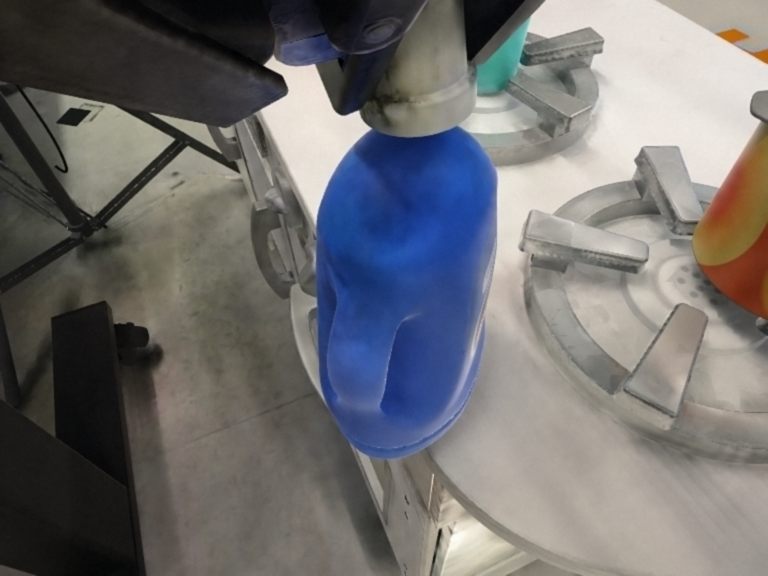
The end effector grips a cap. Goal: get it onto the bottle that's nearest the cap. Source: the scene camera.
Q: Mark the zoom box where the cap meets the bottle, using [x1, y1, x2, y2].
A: [300, 0, 530, 230]
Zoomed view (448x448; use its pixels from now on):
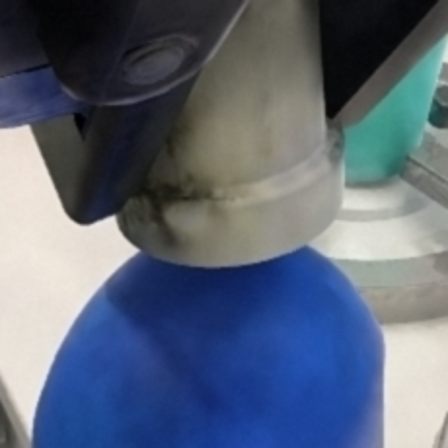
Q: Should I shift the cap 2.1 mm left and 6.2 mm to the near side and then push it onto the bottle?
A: No. Tilt the cap's top 5° right and 2° to the near side, pivoting on its leading end. Then make that move, and slide it straight on.
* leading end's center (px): x=228, y=203
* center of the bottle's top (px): x=208, y=273
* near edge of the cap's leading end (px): x=227, y=269
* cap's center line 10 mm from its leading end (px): x=221, y=116
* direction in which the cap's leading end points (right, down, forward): [0.12, 0.65, 0.75]
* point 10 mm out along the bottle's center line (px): x=208, y=192
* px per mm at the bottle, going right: 9.0
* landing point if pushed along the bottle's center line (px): x=227, y=240
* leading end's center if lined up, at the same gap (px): x=208, y=236
